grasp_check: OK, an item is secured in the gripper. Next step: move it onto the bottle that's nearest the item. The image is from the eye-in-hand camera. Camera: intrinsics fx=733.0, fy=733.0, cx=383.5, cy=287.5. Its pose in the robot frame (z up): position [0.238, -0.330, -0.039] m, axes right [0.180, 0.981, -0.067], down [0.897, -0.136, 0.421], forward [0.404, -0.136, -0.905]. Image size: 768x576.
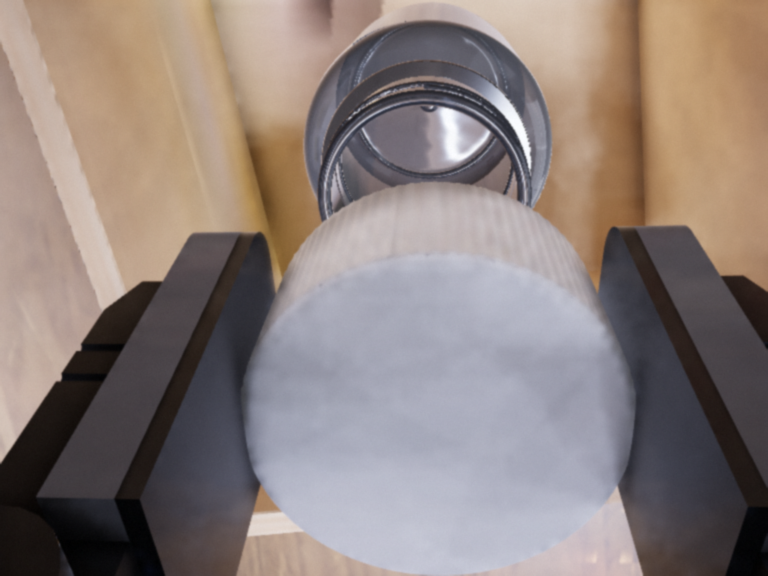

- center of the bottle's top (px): (423, 201)
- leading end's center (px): (434, 335)
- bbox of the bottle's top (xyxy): [315, 91, 532, 299]
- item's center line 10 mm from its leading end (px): (434, 384)
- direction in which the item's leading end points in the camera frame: [0.06, -0.45, 0.89]
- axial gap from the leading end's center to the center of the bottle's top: 32 mm
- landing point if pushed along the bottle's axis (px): (435, 234)
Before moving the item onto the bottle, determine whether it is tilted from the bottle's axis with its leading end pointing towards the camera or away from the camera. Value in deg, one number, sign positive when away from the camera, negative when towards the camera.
-2
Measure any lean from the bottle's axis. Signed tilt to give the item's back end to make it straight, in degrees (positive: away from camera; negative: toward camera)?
-2°
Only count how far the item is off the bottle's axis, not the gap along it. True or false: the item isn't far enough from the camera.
False
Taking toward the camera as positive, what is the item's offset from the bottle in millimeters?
-5 mm
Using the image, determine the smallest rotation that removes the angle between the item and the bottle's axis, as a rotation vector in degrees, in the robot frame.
[0, -2, 0]
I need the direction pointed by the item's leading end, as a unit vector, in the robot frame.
[-0.03, 0.00, -1.00]
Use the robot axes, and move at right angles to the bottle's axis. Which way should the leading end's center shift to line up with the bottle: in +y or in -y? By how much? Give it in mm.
1 mm -y
